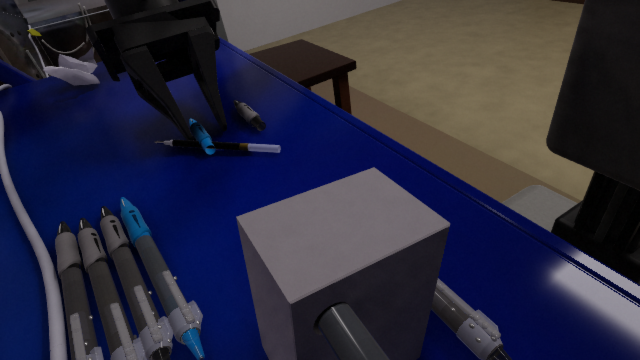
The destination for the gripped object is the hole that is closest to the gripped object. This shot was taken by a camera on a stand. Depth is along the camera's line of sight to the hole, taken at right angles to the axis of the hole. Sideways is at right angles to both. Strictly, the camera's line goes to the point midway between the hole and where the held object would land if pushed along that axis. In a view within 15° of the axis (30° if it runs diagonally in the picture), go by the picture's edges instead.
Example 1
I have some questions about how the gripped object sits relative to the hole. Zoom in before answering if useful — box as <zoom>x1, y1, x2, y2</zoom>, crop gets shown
<zoom>280, 250, 390, 360</zoom>
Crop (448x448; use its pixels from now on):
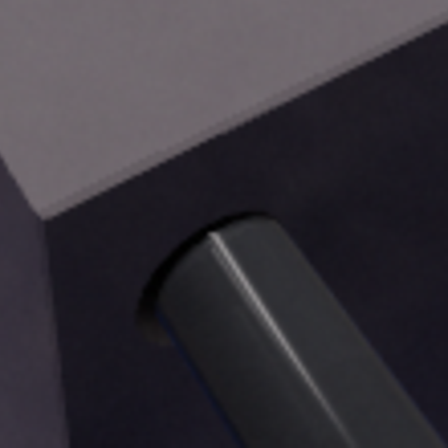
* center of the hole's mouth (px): (212,278)
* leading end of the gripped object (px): (221,274)
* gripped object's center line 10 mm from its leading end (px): (309,401)
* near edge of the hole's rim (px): (184,239)
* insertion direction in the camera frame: [-0.50, -0.47, 0.72]
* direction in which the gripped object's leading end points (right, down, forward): [-0.50, -0.49, 0.71]
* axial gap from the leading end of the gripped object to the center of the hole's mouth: 2 mm
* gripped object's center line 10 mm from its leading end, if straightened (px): (310,398)
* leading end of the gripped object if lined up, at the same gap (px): (225,296)
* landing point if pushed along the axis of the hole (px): (208,256)
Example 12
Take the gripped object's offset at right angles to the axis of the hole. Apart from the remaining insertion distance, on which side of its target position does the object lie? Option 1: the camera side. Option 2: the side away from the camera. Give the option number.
1
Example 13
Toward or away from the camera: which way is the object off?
Toward the camera
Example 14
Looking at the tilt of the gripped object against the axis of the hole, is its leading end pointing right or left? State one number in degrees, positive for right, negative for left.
+1
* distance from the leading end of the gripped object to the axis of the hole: 3 mm
